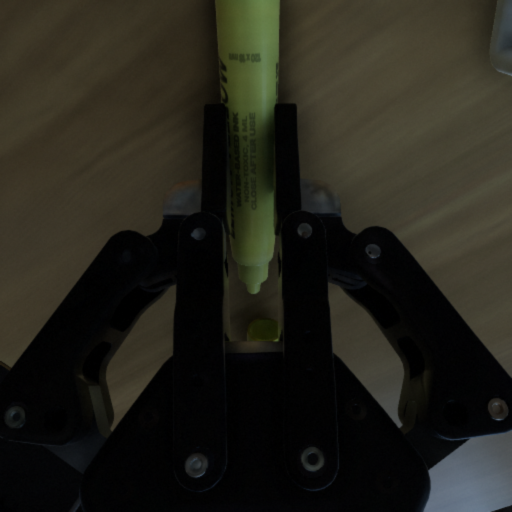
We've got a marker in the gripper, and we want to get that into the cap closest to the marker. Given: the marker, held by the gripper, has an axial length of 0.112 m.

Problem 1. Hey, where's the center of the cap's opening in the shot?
[264, 329]

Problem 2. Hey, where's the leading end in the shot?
[253, 293]

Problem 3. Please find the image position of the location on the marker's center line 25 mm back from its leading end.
[252, 242]

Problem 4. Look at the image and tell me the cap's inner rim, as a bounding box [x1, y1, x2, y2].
[250, 319, 279, 339]

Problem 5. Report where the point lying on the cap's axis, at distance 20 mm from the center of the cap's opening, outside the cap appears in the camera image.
[264, 293]

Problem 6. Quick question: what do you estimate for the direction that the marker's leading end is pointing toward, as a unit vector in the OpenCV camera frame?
[0.01, 0.84, 0.55]

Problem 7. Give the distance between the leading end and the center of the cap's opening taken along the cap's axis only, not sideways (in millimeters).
20.4

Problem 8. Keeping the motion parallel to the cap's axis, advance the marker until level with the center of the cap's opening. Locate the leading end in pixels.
[254, 329]

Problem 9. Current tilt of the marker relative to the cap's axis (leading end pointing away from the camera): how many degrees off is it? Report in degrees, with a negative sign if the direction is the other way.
-1

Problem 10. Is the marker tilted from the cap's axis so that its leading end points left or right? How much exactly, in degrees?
1° left

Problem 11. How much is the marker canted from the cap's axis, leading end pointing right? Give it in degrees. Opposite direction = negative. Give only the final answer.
-1
